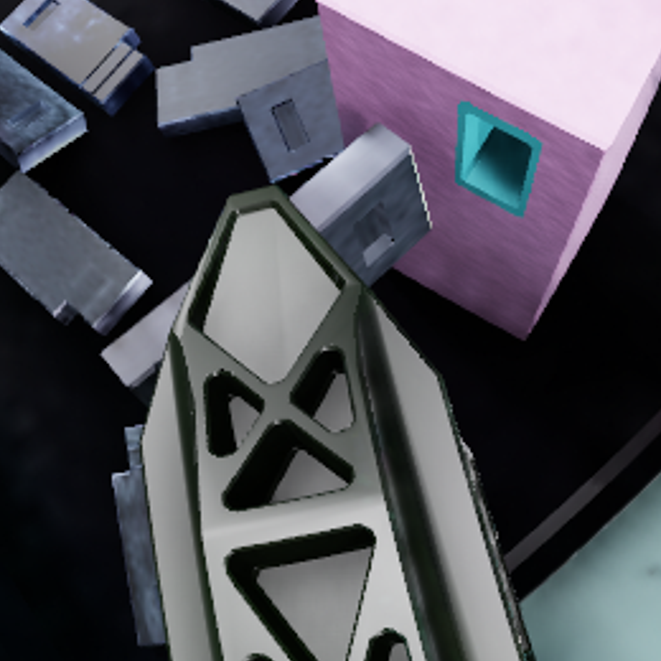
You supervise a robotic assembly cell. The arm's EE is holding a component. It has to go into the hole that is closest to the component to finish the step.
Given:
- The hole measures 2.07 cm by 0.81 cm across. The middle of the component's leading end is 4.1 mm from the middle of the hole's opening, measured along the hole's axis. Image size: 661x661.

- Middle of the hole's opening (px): (494, 164)
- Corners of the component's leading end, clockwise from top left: (375, 120), (412, 147), (434, 228), (400, 202)
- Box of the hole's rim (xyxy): [461, 111, 533, 209]
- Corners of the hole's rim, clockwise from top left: (466, 111), (533, 146), (517, 209), (461, 179)
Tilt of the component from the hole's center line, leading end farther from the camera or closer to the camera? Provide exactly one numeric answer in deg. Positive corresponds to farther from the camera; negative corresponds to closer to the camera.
1.1
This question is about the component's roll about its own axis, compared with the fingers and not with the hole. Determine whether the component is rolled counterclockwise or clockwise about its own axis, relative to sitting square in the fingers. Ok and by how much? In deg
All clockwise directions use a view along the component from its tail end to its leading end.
Counterclockwise, 2.9°
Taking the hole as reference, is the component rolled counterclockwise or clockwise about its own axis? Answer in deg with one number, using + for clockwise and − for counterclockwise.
-13.8
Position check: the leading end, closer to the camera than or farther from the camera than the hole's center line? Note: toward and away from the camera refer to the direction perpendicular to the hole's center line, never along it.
Farther
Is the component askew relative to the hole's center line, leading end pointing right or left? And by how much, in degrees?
Right, 13.5°
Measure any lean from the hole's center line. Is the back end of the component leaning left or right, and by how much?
Left, 13.5°
